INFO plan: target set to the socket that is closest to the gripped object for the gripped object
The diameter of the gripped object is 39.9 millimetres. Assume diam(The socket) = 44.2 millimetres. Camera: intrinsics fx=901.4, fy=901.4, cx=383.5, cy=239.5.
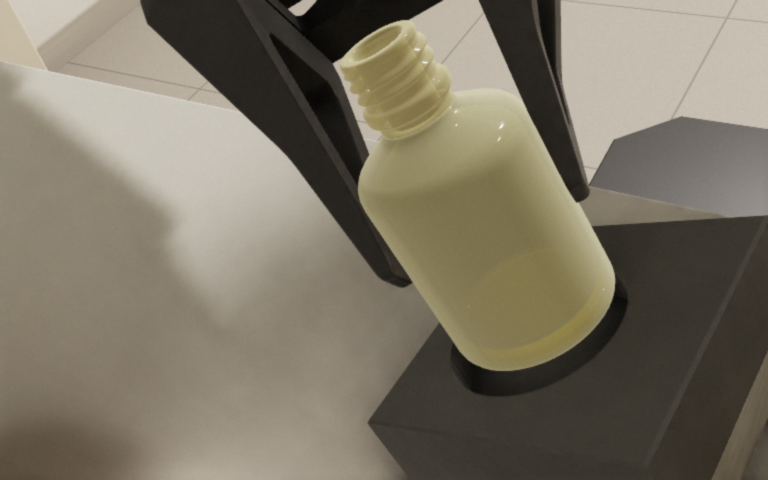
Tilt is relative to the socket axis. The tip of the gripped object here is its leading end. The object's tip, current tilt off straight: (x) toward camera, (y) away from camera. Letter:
y

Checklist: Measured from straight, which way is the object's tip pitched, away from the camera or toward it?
The tip is pitched 1.6° away from the camera.

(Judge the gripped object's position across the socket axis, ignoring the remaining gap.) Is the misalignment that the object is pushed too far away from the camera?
Yes
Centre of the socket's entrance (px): (535, 324)
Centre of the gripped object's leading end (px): (536, 311)
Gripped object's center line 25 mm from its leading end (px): (487, 230)
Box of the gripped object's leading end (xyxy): [461, 253, 617, 374]
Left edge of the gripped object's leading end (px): (463, 353)
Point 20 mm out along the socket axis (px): (496, 259)
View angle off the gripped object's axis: 54.8°
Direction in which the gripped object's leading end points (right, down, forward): [0.50, 0.74, 0.44]
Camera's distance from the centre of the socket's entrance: 21.1 cm
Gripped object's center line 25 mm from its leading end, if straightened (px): (487, 228)
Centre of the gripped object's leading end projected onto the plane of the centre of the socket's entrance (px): (538, 314)
